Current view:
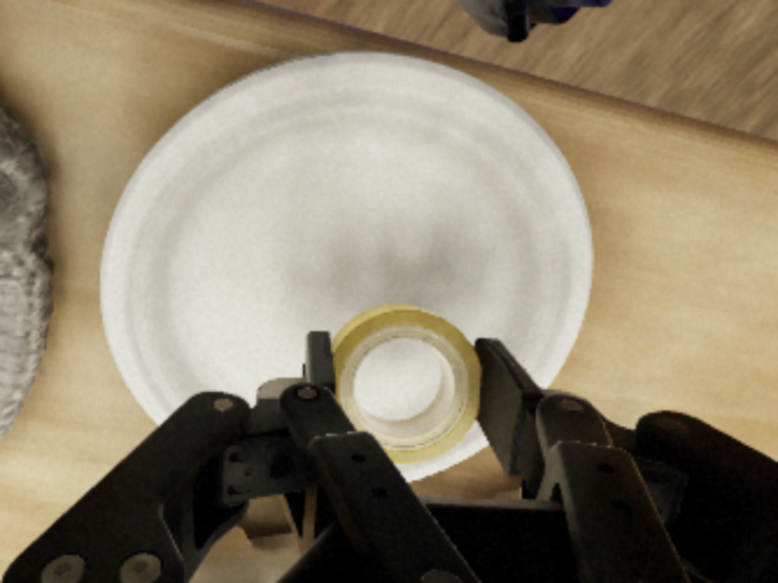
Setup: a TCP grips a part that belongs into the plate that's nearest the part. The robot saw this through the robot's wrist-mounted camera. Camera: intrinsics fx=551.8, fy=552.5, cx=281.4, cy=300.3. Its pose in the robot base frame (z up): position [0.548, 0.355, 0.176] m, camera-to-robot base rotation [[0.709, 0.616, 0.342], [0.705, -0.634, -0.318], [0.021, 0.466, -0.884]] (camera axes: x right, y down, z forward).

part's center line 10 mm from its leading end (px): (401,384)

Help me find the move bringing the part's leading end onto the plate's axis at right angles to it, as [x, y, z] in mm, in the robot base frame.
[-19.5, -0.7, 0.0]
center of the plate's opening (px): (347,322)

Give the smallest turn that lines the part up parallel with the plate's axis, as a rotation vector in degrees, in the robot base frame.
[13, 17, 0]

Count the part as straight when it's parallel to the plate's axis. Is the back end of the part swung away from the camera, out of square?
No
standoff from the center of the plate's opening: 10 mm
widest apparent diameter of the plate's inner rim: 450 px
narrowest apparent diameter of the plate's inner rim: 390 px
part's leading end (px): (394,375)

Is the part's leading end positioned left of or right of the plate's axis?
right

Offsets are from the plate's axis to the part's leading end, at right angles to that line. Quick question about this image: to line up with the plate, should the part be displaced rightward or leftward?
It should be displaced leftward.
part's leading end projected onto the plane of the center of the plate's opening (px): (388,357)

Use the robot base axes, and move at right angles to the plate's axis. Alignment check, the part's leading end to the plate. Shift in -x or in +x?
-x
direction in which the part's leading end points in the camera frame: [0.02, -0.12, 0.99]

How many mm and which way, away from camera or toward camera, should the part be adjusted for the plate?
17 mm toward the camera.

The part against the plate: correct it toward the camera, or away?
toward the camera
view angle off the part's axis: 18°
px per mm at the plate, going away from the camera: 2.7
